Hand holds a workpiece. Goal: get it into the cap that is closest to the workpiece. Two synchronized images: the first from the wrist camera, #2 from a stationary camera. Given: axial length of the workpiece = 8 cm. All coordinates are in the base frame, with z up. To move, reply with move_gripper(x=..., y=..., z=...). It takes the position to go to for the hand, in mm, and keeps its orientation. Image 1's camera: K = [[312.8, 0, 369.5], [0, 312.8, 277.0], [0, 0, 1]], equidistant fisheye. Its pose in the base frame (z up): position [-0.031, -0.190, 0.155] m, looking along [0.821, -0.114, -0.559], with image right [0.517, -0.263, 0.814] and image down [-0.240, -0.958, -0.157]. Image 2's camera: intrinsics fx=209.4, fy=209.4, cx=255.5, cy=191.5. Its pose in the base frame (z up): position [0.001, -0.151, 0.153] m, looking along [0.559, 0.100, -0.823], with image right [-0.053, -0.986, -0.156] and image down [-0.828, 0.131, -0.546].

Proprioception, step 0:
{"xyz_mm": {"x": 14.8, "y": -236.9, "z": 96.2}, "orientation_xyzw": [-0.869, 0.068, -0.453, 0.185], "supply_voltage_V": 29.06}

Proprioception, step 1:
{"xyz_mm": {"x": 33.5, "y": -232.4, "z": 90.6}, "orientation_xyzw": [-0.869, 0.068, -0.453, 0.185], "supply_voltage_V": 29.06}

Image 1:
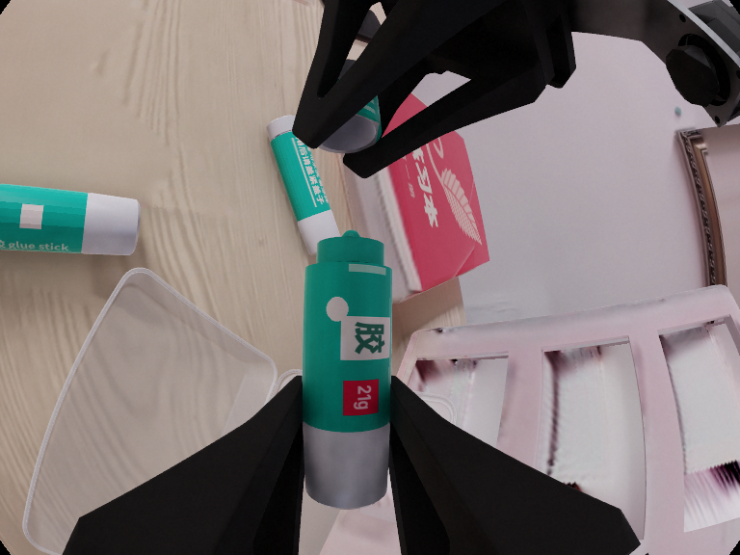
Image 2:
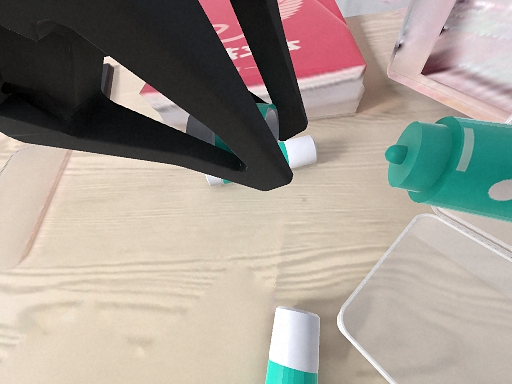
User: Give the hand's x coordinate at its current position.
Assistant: 33.5 mm

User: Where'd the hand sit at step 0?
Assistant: {"x": 14.8, "y": -236.9, "z": 96.2}
